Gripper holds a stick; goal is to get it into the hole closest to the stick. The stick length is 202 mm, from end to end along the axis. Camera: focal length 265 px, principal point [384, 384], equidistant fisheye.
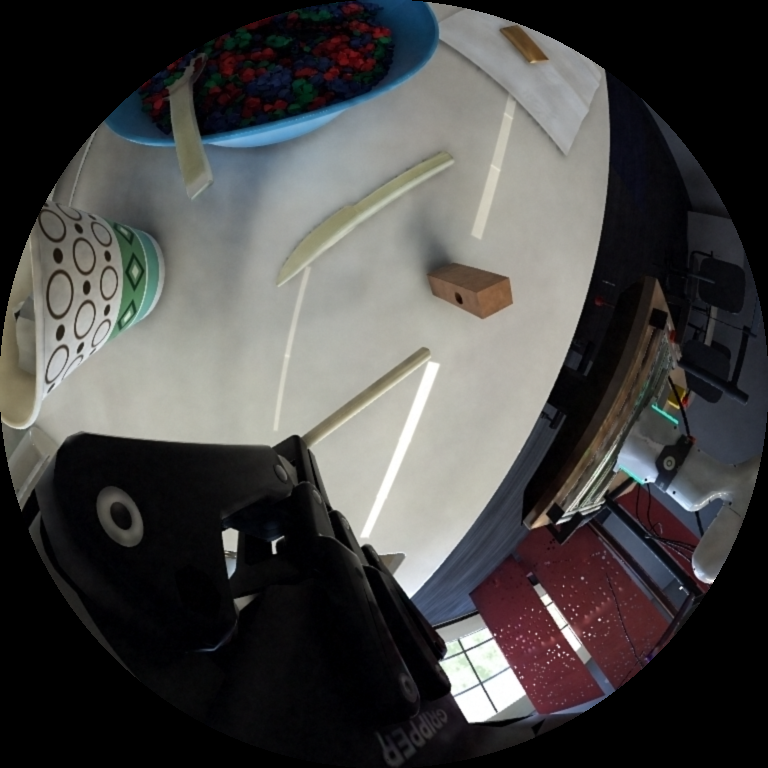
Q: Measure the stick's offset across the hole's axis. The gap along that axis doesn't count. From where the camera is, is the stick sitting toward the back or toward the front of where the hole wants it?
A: front

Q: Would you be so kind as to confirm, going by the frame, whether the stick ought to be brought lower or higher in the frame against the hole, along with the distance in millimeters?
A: Higher, 18.0 mm

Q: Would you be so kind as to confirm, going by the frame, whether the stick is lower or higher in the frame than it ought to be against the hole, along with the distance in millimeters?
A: Lower, 18.0 mm

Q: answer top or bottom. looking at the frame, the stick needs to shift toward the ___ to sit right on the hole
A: top

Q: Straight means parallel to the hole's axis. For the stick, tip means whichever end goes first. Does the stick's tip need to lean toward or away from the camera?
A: It needs to lean toward the camera.

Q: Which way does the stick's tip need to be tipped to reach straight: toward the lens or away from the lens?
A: Toward the lens, by 16°.

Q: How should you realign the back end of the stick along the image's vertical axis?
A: Tilt it up

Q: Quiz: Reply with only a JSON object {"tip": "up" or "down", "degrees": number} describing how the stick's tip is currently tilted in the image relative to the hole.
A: {"tip": "up", "degrees": 6}
